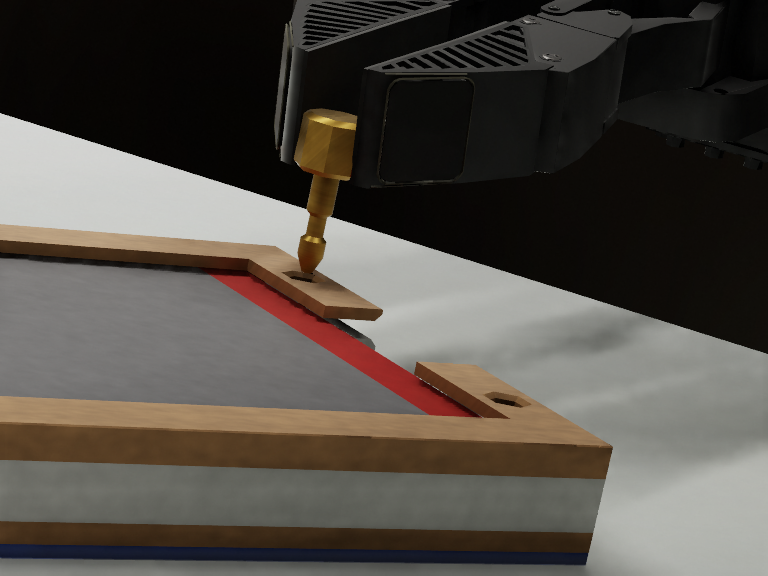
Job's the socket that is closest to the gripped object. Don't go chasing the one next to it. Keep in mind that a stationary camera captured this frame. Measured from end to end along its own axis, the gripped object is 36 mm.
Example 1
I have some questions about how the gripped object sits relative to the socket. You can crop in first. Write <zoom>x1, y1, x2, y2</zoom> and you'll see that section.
<zoom>230, 150, 440, 360</zoom>
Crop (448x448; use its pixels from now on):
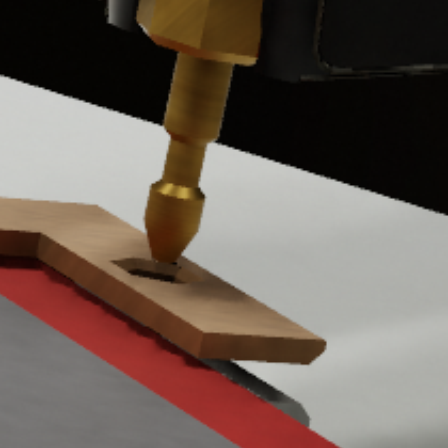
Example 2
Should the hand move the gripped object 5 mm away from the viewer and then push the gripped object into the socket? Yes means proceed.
Yes. It's already straight, so go ahead.
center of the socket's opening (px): [157, 270]
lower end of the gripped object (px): [163, 261]
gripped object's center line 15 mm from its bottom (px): [192, 125]
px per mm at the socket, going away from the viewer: 2.0
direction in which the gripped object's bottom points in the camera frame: [-0.21, 0.95, 0.22]
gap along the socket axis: 2 mm
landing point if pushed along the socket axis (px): [159, 281]
